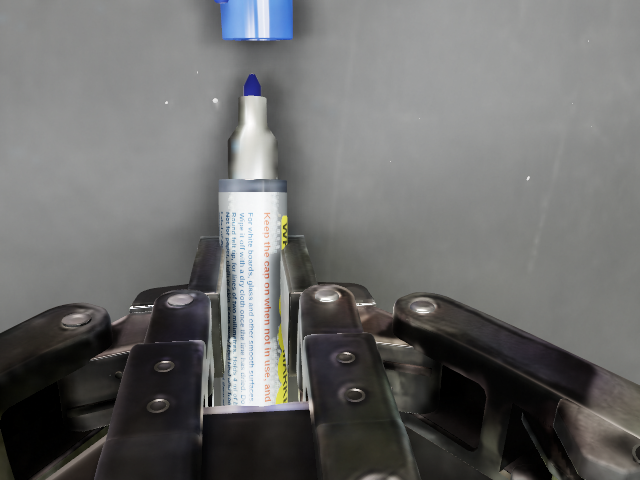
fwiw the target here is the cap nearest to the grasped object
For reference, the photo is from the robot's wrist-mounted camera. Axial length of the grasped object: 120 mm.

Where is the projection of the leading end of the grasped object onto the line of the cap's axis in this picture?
(259, 73)
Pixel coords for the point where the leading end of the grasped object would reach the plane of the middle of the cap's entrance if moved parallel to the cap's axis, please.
(250, 40)
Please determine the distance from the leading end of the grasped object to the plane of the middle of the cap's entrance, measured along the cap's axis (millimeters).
8.2 mm
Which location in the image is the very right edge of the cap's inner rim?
(284, 39)
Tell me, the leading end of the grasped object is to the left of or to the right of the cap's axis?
left
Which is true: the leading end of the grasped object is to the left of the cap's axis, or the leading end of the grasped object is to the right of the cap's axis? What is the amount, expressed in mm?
left, 1.8 mm
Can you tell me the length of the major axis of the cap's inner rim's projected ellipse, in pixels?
52 px
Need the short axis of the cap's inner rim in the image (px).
1 px
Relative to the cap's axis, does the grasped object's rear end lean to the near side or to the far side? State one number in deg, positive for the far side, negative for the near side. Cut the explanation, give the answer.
-14
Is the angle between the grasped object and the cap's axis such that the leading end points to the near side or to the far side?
far side
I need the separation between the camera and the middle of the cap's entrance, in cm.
15.3 cm
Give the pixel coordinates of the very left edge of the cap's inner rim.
(231, 39)
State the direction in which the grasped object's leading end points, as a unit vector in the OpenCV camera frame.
[0.00, -1.00, -0.07]
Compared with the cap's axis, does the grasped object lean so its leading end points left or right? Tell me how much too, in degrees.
right, 2 degrees
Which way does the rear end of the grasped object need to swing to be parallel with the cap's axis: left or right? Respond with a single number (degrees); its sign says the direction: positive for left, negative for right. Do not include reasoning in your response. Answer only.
-2
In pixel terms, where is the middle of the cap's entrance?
(257, 39)
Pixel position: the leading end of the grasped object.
(252, 73)
